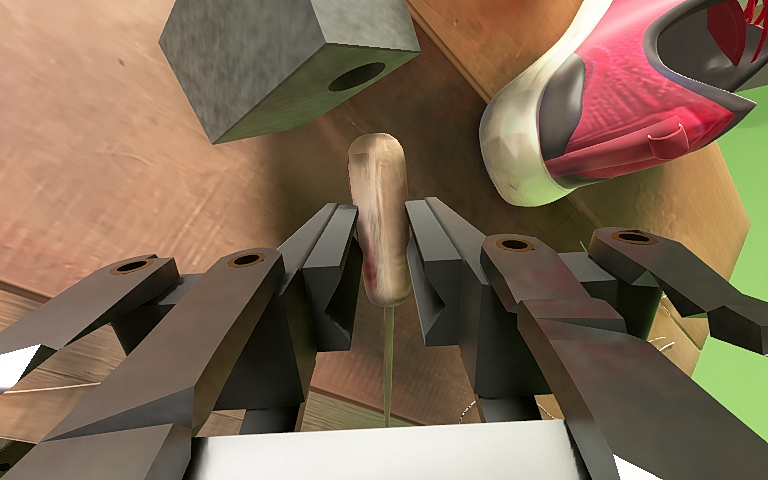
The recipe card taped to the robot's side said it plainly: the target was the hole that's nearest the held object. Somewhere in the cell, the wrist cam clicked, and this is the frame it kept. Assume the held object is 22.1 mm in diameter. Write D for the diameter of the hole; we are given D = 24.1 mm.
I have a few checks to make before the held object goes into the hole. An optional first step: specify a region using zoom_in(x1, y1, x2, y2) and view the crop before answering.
zoom_in(190, 0, 600, 410)
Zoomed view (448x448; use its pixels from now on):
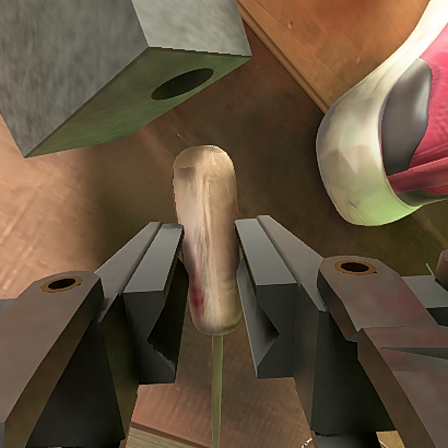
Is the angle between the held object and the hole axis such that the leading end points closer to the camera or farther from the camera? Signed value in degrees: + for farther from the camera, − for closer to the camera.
-2
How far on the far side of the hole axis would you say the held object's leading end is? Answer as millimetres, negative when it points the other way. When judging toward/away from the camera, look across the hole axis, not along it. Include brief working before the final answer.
Leading end at [200, 146], hole at [182, 85]
Gap along the axis ≈ 22.6 mm
Pushed straight in, it lands at [174, 74]
Its miss has a component of 13.4 px closer to the camera
Scale that way ≈ 0.88 px/mm
Offset = 13.4 / 0.88 = 15.2 mm
Answer: -15.2
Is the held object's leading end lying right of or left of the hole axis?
left
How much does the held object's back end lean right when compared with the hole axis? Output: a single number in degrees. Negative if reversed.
-15
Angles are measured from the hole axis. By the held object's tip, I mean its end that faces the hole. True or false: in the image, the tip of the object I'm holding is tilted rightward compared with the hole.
True
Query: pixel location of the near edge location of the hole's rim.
[179, 75]
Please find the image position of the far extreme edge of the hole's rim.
[185, 93]
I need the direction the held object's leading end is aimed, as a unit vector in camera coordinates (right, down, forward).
[-0.09, -0.94, -0.33]
